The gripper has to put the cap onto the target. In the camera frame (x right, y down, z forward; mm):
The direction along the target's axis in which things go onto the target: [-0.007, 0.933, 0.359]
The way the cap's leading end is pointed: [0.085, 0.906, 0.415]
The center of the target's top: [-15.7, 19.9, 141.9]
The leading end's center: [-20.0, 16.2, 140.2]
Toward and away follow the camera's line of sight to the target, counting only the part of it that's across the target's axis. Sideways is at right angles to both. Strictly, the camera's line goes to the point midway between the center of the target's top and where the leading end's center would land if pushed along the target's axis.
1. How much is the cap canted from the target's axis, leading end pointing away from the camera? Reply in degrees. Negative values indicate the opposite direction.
3

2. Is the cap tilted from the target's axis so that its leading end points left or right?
Right

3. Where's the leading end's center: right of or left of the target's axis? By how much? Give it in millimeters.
4.3 mm left
